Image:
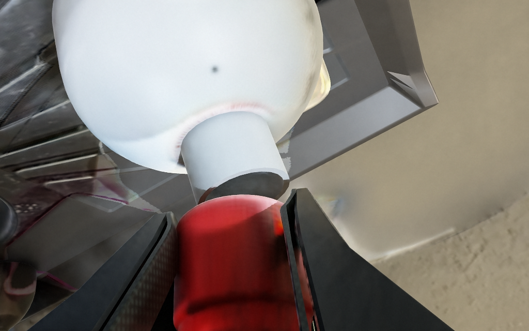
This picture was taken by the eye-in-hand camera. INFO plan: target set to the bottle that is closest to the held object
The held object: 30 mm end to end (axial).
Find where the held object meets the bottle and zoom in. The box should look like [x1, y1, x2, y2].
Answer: [80, 61, 350, 331]
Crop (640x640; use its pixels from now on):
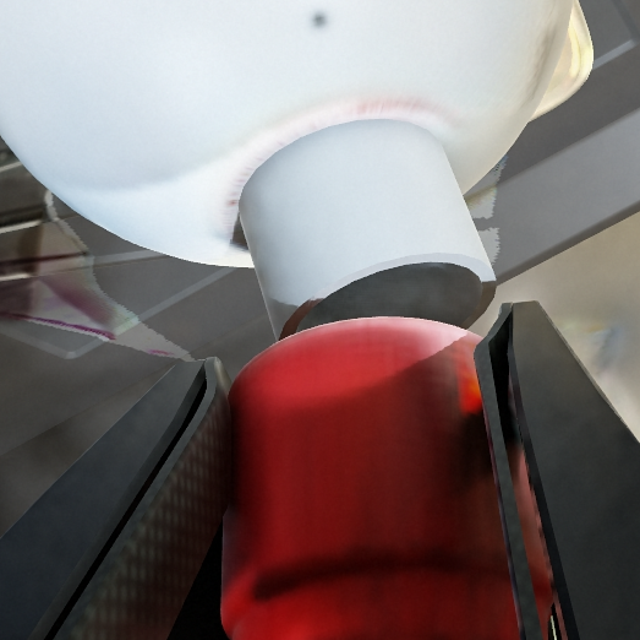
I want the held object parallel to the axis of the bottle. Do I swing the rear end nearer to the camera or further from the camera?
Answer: further
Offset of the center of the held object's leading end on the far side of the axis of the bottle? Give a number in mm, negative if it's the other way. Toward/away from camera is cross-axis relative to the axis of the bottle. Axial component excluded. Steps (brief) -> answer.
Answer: Leading end at (376, 390), bottle at (389, 318)
Gap along the axis ≈ 7.1 mm
Pushed straight on, it lands at (355, 327)
Its miss has a component of 2.9 px nearer to the camera
Scale that way ≈ 4.56 px/mm
Offset = 2.9 / 4.56 = 0.6 mm
So: -0.6
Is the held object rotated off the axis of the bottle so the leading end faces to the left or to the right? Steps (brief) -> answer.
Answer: Leading end at (376, 390)
20 mm back along its center line: (388, 594)
If it were straight, that would be at (443, 591)
The difference has a component of 52.8 px to the left
At about 11.63 px/mm, that's 52.8 / 11.63 = 4.5 mm
Its rear end leans asin(4.5 / 20) = 13° that way, so its leading end points to the right
So: right
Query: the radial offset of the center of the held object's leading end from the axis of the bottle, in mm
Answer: 3.5 mm
